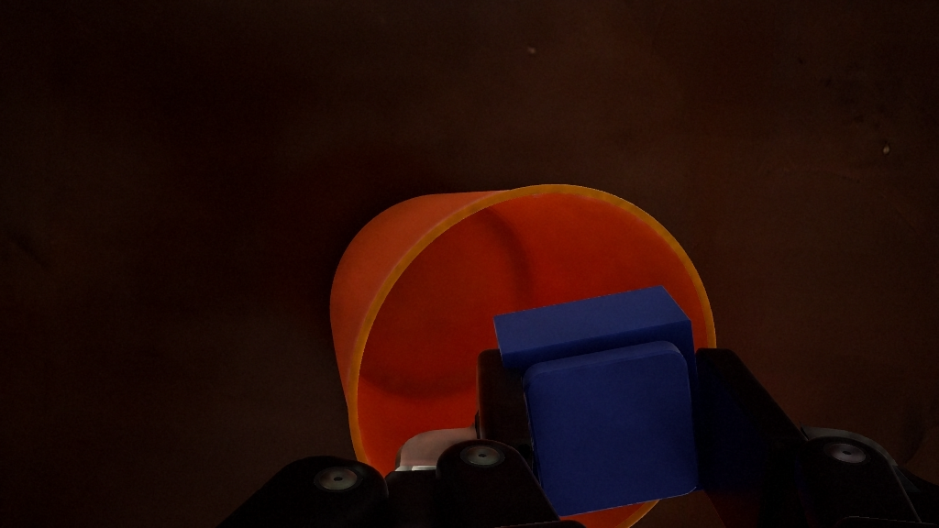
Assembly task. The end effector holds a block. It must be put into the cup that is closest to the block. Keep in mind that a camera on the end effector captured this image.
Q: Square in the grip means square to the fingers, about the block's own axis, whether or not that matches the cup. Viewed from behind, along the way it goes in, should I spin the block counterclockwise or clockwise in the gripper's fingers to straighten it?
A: clockwise

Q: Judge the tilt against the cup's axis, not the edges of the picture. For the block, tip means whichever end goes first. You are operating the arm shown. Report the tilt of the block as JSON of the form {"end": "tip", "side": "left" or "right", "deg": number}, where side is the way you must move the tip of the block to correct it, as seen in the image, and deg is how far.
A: {"end": "tip", "side": "left", "deg": 15}

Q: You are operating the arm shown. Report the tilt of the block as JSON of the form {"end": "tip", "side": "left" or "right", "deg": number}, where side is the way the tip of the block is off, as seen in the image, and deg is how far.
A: {"end": "tip", "side": "right", "deg": 15}

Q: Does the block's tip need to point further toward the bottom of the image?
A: Yes

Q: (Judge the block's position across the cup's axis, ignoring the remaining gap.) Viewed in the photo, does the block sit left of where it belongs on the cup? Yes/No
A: No

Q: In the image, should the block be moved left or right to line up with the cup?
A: Left

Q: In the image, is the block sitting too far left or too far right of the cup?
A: Right

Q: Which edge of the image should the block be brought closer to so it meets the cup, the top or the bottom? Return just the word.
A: bottom

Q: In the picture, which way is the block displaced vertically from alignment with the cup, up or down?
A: Up
